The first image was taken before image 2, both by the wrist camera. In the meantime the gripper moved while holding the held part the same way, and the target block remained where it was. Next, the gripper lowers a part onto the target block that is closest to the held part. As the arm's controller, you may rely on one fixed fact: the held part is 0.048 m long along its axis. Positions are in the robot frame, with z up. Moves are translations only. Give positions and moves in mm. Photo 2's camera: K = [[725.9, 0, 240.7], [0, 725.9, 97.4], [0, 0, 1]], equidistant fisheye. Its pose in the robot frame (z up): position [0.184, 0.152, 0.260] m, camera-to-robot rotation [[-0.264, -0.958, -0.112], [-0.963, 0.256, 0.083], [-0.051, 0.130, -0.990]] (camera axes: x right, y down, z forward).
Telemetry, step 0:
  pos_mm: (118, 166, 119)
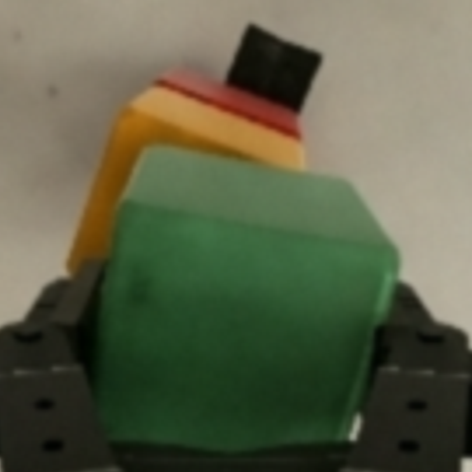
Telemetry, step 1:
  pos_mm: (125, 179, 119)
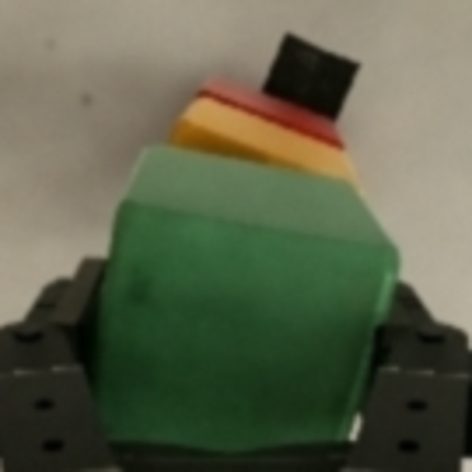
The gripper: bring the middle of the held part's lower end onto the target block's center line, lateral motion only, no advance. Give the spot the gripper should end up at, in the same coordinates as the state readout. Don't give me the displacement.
(125, 178, 119)
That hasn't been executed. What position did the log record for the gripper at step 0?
(118, 166, 119)
